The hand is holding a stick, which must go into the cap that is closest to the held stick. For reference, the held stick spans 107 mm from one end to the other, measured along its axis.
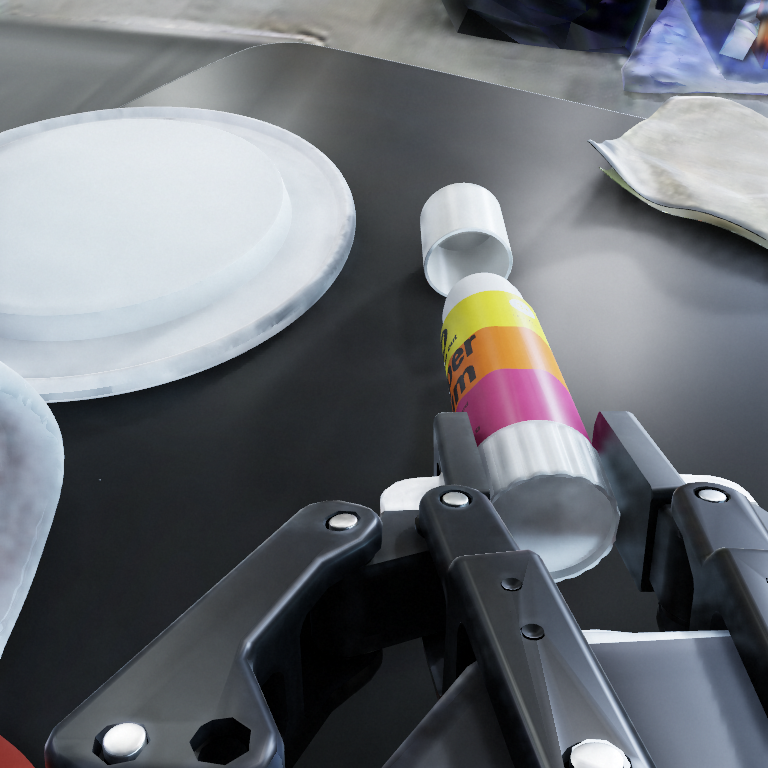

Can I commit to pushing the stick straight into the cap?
Not yet. Tilt the stick's rear end 2.8° to the left and 14.2° away from the viewer, pivoting on its leading end. Shift the stick 2.0 mm to the left. Then push it straight in.
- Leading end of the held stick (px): (481, 306)
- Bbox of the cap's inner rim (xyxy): [427, 231, 509, 298]
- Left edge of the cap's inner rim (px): (427, 273)
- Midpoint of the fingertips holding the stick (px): (528, 453)
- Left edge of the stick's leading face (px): (444, 314)
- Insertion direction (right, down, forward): [-0.02, -0.71, 0.71]
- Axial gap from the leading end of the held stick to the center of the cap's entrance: 22.8 mm
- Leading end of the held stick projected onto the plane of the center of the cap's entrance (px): (474, 264)
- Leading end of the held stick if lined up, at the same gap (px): (475, 308)
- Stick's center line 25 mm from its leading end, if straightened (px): (490, 360)
